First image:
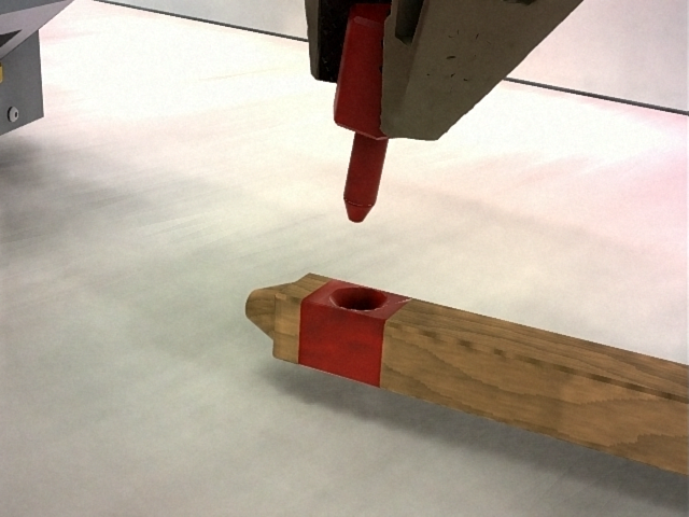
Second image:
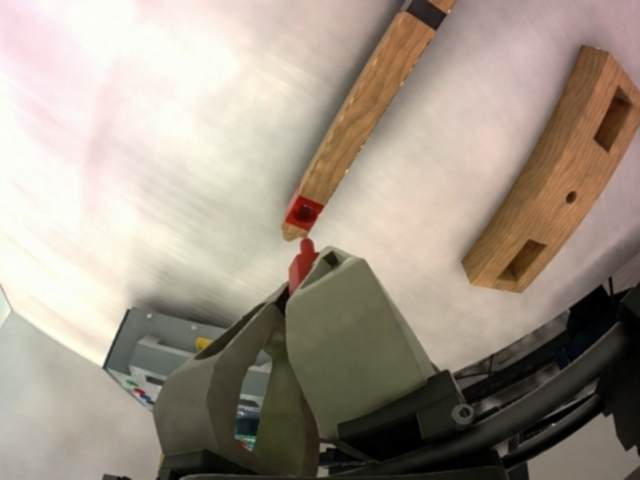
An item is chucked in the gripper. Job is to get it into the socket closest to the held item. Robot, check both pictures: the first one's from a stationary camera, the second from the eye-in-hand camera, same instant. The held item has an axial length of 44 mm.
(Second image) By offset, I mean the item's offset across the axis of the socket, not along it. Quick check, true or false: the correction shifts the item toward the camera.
True
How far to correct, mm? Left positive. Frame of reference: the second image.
2 mm
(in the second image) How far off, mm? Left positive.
-2 mm
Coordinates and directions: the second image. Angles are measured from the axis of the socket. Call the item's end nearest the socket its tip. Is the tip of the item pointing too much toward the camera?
No
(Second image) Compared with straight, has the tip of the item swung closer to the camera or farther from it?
farther
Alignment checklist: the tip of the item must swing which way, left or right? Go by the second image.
right
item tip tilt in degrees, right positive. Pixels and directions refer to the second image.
-7.0
